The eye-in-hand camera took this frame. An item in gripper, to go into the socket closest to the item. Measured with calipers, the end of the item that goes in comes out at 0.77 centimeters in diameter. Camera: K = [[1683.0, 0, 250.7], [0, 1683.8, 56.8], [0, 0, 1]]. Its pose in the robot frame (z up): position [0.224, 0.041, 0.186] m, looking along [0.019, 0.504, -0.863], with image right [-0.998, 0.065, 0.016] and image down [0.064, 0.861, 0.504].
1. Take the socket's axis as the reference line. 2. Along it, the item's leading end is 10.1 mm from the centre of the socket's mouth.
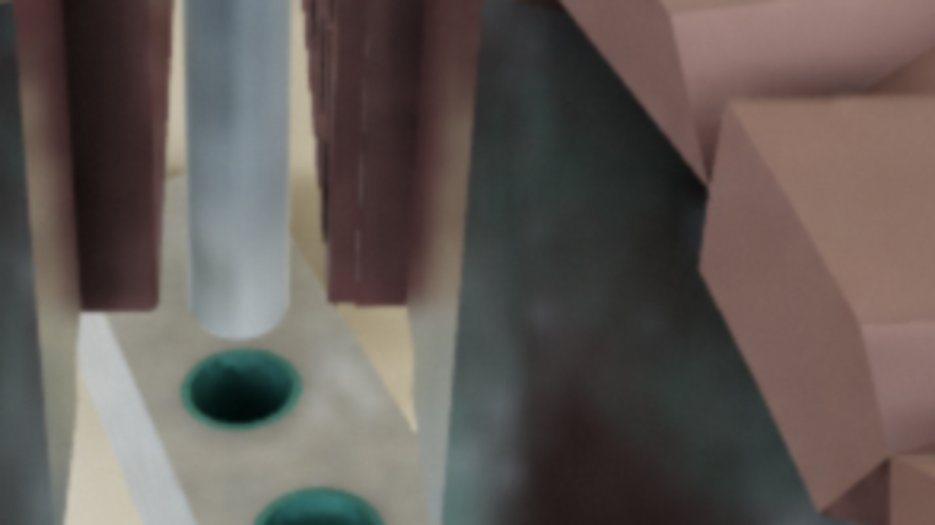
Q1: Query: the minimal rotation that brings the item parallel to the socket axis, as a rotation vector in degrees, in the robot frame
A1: [-5, 0, 4]

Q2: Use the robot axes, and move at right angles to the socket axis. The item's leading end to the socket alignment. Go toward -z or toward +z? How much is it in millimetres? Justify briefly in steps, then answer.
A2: Move to the right ≈ -0.3 mm, along [-1.00, 0.00, -0.05]
Move away from the viewer ≈ 3.2 mm, along [0.05, 0.00, -1.00]
z: -0.3 × -0.05 + 3.2 × -1.0 = -3.2 mm
Answer: 3.2 mm -z

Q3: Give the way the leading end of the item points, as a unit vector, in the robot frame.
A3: [0.06, 0.99, 0.08]

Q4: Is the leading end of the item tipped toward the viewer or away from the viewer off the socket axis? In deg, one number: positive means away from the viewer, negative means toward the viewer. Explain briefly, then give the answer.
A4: Leading end at x=238, y=315
20 mm back along its center line: x=237, y=84
If it were straight, that would be at x=219, y=96
The difference has a component of 11.3 px away from the viewer
At about 7.25 px/mm, that's 11.3 / 7.25 = 1.6 mm
Its back end leans asin(1.6 / 20) = 5° that way, so its leading end points toward the viewer
Answer: -5

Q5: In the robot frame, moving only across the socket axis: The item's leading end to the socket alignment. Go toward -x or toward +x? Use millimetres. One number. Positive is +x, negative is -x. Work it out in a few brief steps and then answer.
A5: Move to the right ≈ -0.3 mm, along [-1.00, 0.00, -0.05]
Move away from the viewer ≈ 3.2 mm, along [0.05, 0.00, -1.00]
x: -0.3 × -1.0 + 3.2 × 0.05 = 0.5 mm
Answer: 0.5

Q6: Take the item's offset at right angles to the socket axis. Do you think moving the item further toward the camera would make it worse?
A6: Yes

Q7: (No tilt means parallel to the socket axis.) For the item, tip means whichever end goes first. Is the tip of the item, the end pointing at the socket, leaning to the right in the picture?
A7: No

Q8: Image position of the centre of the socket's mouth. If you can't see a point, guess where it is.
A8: x=240, y=388

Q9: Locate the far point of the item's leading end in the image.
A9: x=235, y=287

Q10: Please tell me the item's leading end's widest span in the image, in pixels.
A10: 100

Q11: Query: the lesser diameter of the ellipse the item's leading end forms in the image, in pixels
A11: 57

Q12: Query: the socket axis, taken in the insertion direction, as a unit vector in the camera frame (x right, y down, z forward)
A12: [0.06, 0.86, 0.50]

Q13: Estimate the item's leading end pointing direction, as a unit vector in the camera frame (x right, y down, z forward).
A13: [0.00, 0.90, 0.43]

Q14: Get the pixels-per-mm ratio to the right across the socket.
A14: 12.2

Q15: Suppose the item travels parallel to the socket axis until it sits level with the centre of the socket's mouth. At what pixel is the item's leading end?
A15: x=247, y=414

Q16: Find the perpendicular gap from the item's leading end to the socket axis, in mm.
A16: 3.2
